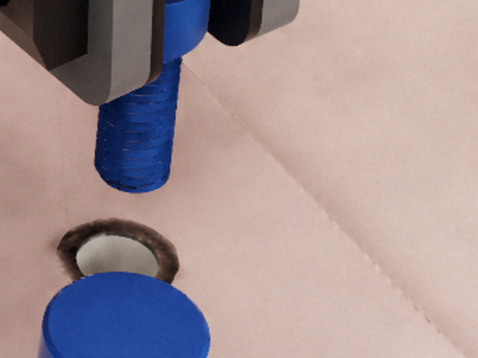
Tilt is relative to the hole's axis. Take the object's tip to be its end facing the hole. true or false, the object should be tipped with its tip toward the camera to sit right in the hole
false

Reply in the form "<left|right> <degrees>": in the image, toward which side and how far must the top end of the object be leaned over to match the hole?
right 3.0

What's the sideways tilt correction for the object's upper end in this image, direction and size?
Right, 3.0°

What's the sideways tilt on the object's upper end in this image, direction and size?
Left, 3.0°

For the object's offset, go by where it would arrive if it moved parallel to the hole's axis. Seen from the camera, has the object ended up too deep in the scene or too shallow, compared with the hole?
Too deep

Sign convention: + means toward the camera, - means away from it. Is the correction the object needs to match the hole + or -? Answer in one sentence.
The correction is +.
